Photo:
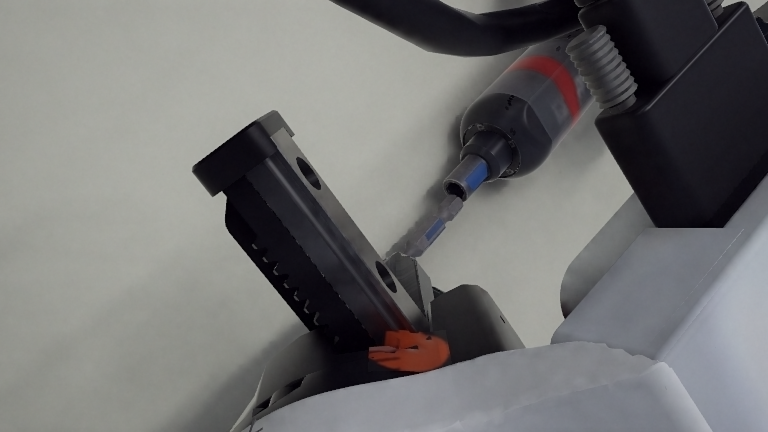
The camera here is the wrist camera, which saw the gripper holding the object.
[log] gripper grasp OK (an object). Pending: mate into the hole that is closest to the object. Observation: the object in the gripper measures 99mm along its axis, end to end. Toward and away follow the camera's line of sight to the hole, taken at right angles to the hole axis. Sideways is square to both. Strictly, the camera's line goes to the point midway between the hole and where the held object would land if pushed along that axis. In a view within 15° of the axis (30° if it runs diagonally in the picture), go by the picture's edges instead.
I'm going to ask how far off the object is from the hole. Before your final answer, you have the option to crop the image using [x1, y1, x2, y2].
[370, 150, 480, 260]
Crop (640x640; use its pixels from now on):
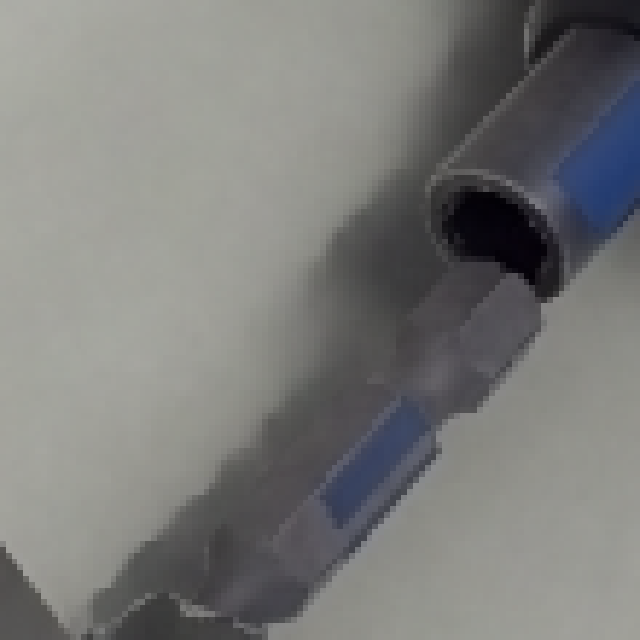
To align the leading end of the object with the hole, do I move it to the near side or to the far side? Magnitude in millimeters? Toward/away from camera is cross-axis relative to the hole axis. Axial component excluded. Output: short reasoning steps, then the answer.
Leading end at (502, 296), hole at (494, 239)
Gap along the axis ≈ 1.5 mm
Pushed straight in, it lands at (516, 281)
Its miss has a component of 16.8 px to the far side
Scale that way ≈ 10.32 px/mm
Offset = 16.8 / 10.32 = 1.6 mm
Final answer: Near side, 1.6 mm
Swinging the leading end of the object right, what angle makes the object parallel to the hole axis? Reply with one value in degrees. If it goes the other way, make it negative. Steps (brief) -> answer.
Leading end at (502, 296)
20 mm back along its center line: (312, 510)
If it were straight, that would be at (311, 510)
The difference has a component of 0.7 px right
At about 17.87 px/mm, that's 0.7 / 17.87 = 0.0 mm
Its back end leans asin(0.0 / 20) = 0° that way
Final answer: 0
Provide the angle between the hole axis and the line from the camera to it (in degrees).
52°
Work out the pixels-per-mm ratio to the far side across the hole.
10.4
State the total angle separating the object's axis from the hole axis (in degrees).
0°
